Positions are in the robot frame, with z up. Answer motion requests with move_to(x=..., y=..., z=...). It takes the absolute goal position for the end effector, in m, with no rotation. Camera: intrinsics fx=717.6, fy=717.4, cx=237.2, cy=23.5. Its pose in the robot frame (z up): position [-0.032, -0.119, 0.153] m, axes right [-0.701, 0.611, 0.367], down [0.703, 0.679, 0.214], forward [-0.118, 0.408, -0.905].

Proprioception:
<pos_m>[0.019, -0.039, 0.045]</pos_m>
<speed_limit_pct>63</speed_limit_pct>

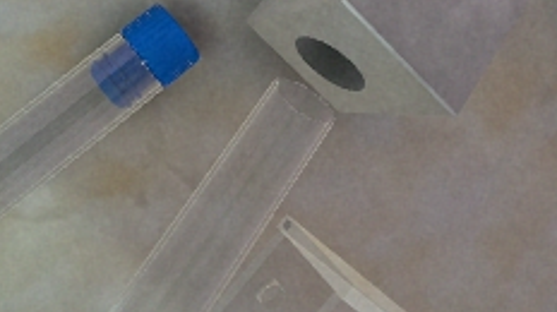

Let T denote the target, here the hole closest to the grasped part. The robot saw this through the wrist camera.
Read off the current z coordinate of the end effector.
0.045
